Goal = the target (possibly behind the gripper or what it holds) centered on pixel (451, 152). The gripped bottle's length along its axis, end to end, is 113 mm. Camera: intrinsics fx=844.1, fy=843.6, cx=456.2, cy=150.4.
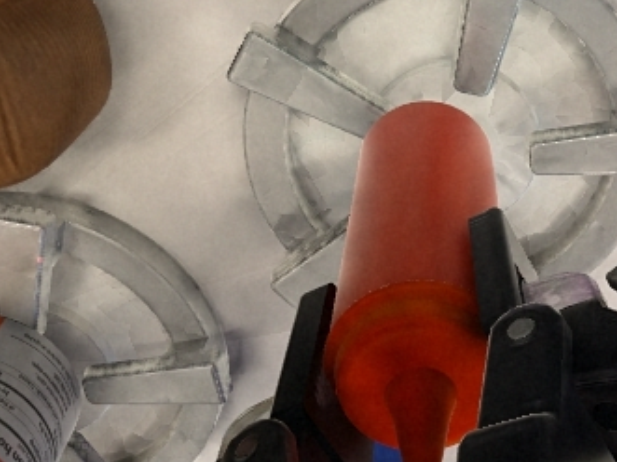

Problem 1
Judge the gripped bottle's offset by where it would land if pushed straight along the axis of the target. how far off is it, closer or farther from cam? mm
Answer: closer, 12.3 mm

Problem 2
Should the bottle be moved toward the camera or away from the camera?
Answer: away from the camera

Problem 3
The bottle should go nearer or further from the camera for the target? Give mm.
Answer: Further, 12.3 mm.

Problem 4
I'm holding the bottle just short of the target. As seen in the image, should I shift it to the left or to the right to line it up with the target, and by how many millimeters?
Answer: To the right, 7.5 mm

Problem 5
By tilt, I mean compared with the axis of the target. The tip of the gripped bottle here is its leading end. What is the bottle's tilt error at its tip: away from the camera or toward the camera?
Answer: The tip is off by 2° toward the camera.
